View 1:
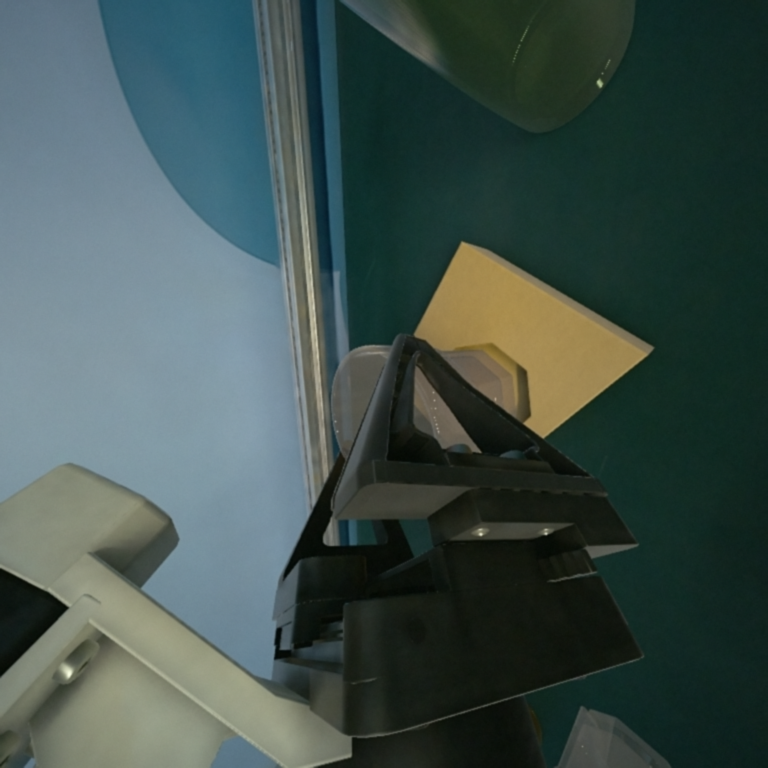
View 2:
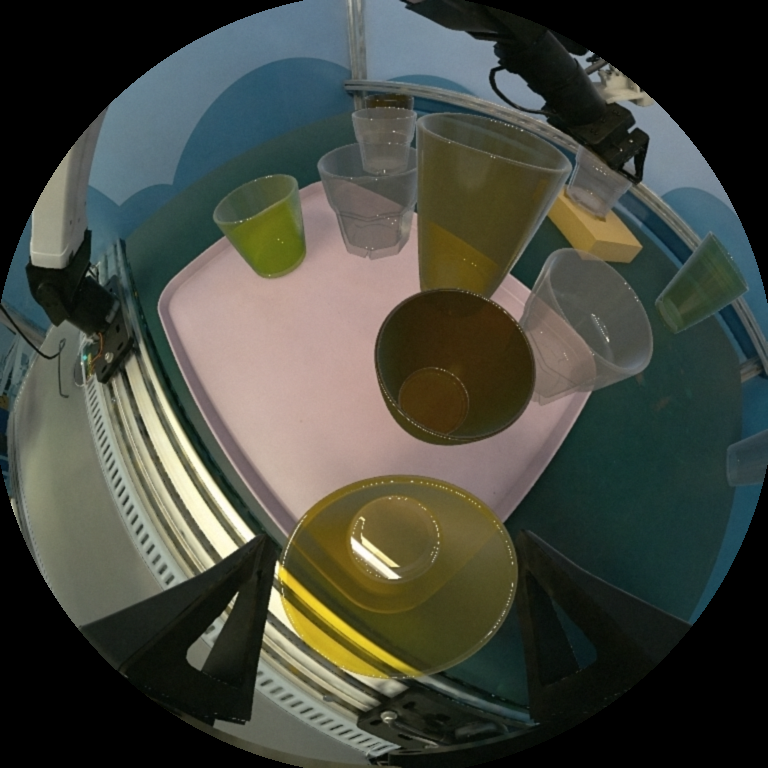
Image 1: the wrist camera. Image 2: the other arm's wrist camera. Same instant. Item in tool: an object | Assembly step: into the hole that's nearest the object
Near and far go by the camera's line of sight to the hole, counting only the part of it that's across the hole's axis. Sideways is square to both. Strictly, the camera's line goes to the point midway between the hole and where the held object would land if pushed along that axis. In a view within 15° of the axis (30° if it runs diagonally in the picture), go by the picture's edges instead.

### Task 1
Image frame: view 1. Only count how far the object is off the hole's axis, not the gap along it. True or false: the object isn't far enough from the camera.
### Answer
False
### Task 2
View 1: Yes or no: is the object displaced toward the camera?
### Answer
No
